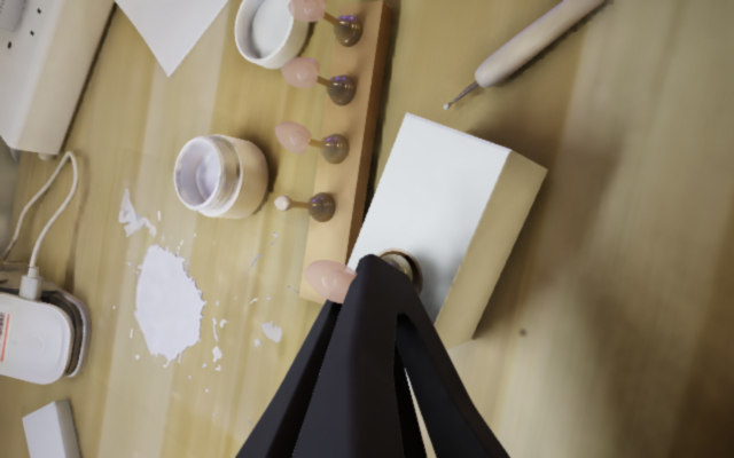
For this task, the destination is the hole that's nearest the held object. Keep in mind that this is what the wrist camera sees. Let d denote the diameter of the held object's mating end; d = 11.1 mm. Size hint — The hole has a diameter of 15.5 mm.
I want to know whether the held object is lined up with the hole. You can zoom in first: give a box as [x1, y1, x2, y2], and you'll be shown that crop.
[240, 180, 450, 390]
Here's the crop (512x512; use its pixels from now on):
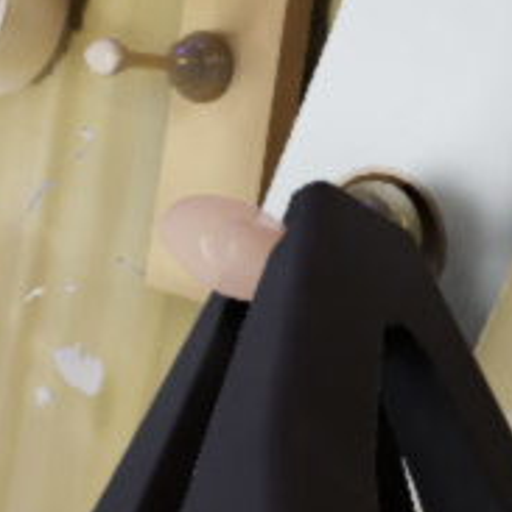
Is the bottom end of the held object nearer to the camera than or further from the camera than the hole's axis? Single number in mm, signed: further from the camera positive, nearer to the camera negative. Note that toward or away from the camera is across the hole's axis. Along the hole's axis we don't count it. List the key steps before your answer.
Leading end at (378, 234), hole at (376, 241)
Gap along the axis ≈ 6.4 mm
Pushed straight in, it lands at (406, 231)
Its miss has a component of 31.1 px nearer to the camera
Scale that way ≈ 7.9 px/mm
Offset = 31.1 / 7.9 = 3.9 mm
=> -3.9
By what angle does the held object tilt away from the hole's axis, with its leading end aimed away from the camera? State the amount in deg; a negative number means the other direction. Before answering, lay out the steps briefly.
If it were straight, the held object would be seen about 30° from end-on
It's seen about 34° from end-on
Its rear end leans 34 - 30 = 4° further from the camera, so its leading end points nearer to the camera
=> -4
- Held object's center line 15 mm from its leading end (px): (291, 242)
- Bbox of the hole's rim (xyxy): [317, 172, 439, 311]
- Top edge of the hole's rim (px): (368, 172)
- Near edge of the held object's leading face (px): (423, 229)
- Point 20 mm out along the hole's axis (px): (276, 253)
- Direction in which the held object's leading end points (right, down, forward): [0.60, 0.02, 0.80]
